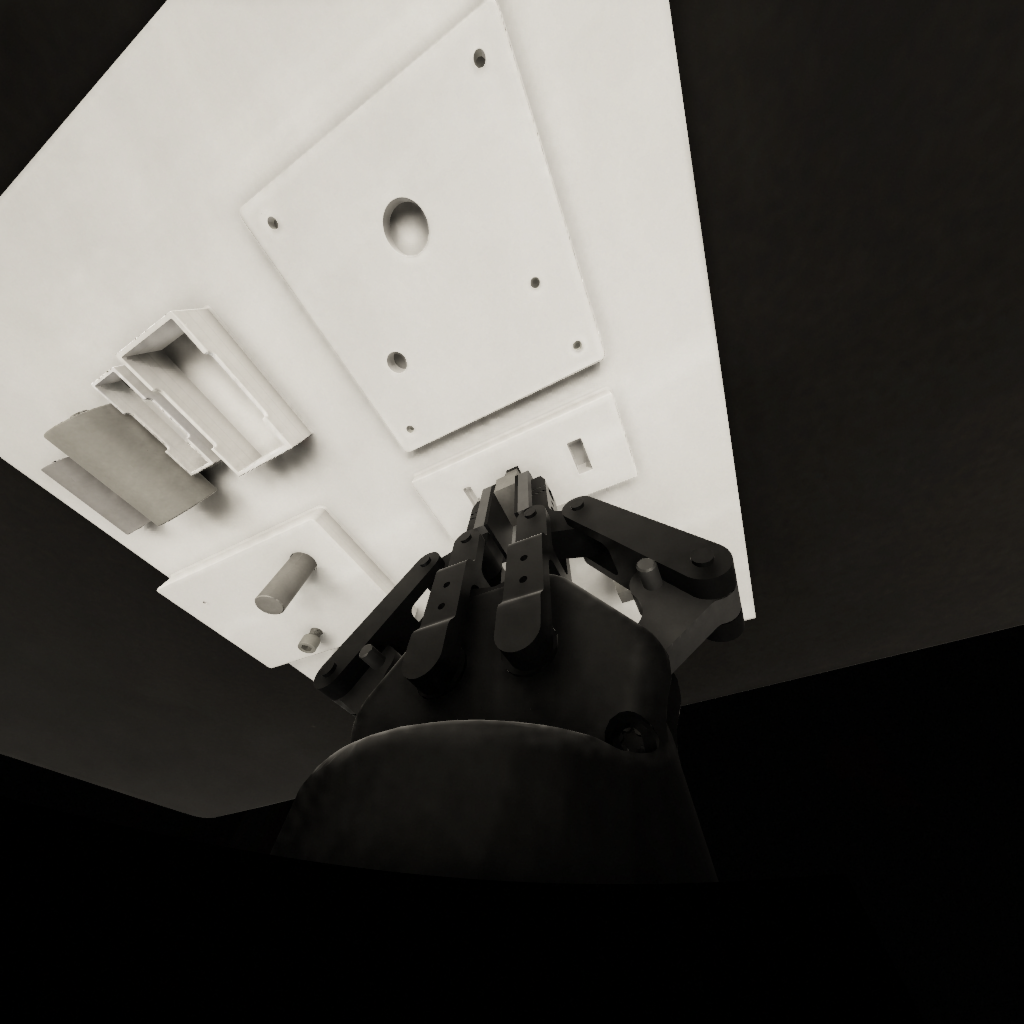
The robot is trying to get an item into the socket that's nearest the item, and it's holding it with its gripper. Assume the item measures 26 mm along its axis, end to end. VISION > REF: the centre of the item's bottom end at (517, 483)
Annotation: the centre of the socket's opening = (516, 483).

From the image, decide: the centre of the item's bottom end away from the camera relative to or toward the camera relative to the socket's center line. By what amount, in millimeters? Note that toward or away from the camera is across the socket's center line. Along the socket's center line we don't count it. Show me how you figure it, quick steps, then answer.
Leading end at (517, 483), socket at (516, 483)
Gap along the axis ≈ 1.2 mm
Pushed straight in, it lands at (517, 482)
Its miss has a component of 0.4 px toward the camera
Scale that way ≈ 1.57 px/mm
Offset = 0.4 / 1.57 = 0.3 mm
Answer: toward, 0.3 mm
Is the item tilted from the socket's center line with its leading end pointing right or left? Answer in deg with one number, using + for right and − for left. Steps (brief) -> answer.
Leading end at (517, 483)
20 mm back along its center line: (514, 500)
If it were straight, that would be at (516, 503)
The difference has a component of 2.0 px left
At about 1.98 px/mm, that's 2.0 / 1.98 = 1.0 mm
Its rear end leans asin(1.0 / 20) = 3° that way, so its leading end points right
Answer: 3
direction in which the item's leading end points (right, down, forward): [0.08, -0.48, 0.87]
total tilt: 5°
